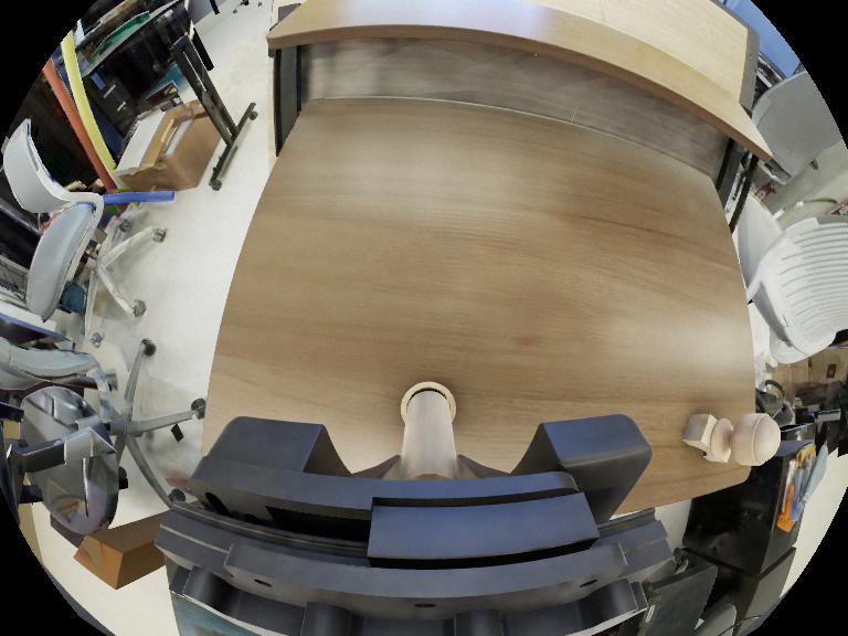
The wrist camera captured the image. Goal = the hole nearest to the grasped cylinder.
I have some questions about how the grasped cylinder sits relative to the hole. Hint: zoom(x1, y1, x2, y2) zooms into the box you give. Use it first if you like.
zoom(340, 330, 530, 520)
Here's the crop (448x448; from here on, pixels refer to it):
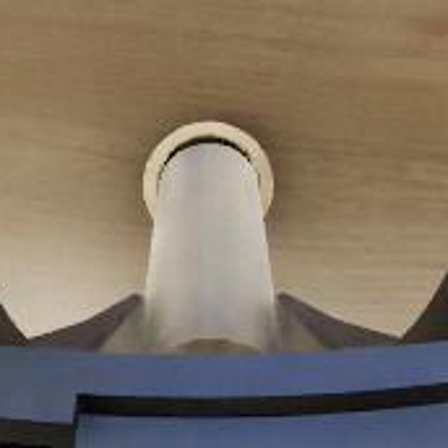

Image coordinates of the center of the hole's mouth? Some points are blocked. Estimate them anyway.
x=208, y=185

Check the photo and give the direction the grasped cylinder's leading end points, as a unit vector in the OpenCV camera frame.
[0.01, -0.19, 0.98]

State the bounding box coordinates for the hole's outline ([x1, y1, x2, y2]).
[156, 134, 260, 236]

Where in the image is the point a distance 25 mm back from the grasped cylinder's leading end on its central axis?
x=209, y=229

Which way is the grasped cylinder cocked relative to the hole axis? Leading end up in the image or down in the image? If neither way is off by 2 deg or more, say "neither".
Up

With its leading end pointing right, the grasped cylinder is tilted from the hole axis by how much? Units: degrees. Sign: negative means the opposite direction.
1

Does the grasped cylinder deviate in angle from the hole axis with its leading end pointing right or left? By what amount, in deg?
1 deg right

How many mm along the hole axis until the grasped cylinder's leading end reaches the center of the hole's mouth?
Can't tell exactly when looking along the axis: about 6 to 31 mm. A look from the side would settle it.

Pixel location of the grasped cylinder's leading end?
x=208, y=187

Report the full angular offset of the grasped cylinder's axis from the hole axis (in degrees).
26
